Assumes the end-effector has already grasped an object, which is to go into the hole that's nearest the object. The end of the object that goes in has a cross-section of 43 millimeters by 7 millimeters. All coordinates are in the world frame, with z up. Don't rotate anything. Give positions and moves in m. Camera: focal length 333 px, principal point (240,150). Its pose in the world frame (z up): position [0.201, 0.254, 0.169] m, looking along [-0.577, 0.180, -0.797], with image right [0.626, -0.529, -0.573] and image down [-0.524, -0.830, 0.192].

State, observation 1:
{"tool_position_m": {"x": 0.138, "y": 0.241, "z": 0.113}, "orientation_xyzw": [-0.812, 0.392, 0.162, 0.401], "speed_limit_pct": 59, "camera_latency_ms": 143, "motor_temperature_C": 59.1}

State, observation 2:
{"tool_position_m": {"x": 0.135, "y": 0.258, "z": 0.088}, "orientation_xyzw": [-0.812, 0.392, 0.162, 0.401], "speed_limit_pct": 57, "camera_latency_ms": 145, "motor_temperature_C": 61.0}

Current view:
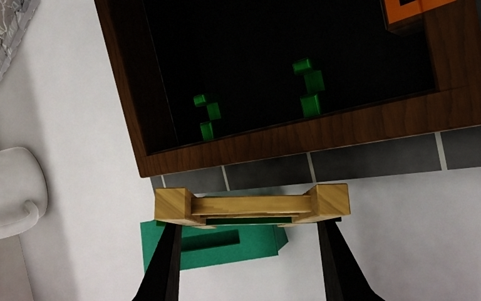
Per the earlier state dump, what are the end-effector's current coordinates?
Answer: {"x": 0.135, "y": 0.258, "z": 0.088}
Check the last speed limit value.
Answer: 57%
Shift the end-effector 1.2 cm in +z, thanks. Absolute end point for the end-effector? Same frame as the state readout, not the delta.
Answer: {"x": 0.135, "y": 0.258, "z": 0.100}
